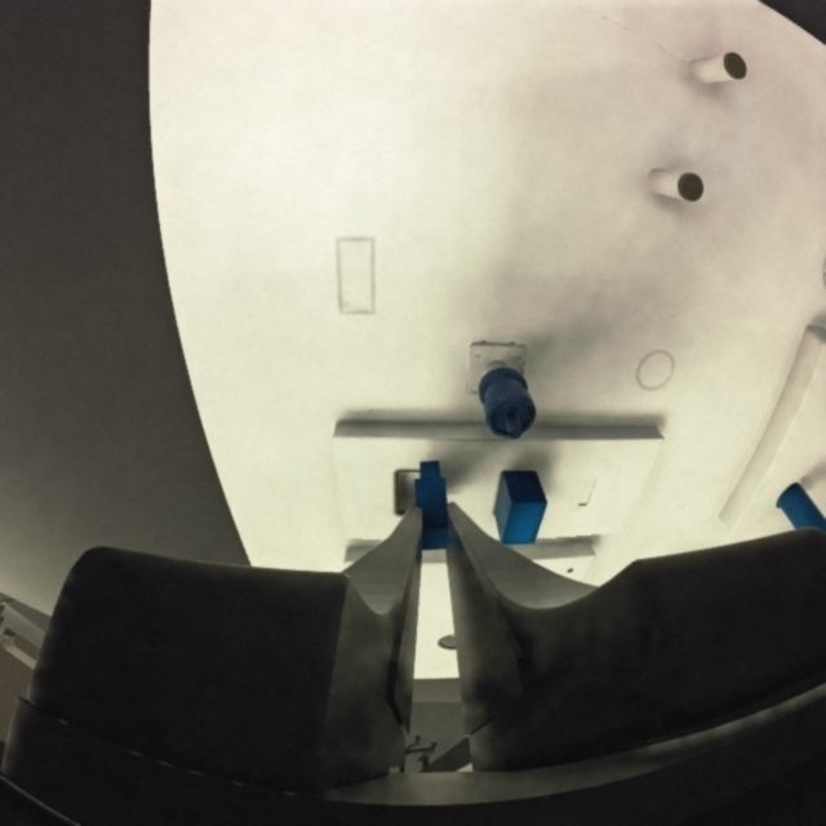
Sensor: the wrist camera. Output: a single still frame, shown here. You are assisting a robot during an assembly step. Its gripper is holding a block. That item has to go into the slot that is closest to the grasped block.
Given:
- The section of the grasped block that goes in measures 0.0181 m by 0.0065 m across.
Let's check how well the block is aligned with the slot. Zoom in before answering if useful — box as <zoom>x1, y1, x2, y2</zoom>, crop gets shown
<zoom>360, 400, 520, 560</zoom>
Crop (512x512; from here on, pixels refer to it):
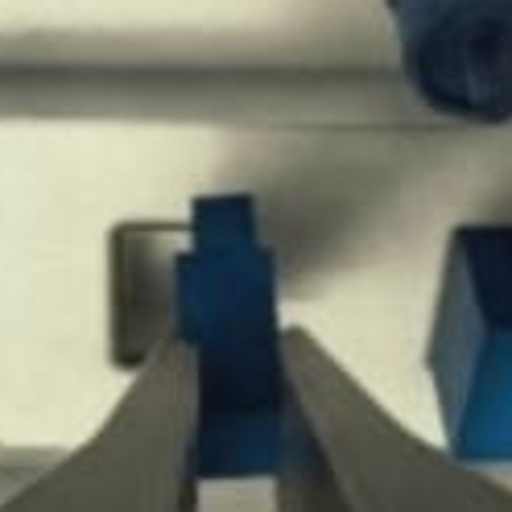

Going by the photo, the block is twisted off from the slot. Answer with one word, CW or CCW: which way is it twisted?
CCW

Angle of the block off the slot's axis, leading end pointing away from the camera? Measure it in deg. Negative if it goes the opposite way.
1

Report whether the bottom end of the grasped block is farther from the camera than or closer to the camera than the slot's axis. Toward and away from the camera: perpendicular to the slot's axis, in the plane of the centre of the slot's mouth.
closer

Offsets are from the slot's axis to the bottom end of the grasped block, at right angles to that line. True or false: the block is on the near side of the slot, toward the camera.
True

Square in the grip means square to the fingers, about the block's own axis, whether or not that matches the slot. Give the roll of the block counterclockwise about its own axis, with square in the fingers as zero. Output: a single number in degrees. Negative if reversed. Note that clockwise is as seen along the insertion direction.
6
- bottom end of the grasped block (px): (229,258)
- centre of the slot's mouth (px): (162,301)
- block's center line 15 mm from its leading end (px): (234,361)

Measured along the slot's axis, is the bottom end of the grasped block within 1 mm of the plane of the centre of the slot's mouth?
yes
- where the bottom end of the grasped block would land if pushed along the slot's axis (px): (229,256)
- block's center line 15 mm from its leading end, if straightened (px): (235,362)
